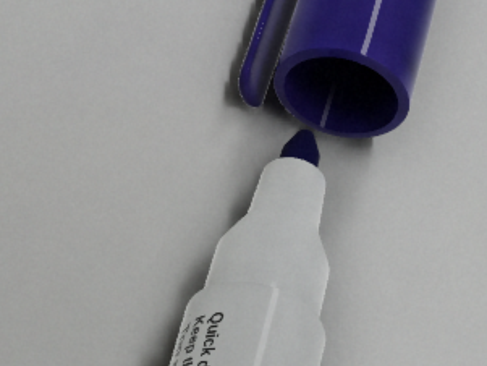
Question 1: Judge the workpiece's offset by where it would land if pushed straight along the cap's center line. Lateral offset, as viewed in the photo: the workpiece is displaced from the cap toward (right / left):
Left
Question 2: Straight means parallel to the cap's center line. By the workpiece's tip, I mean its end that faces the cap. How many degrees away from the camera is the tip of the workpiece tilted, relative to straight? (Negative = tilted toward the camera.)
9°
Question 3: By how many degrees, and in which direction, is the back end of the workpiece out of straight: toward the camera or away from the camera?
9°, toward the camera
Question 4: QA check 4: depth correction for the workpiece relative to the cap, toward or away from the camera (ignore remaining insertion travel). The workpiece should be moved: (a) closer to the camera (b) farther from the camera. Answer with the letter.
a
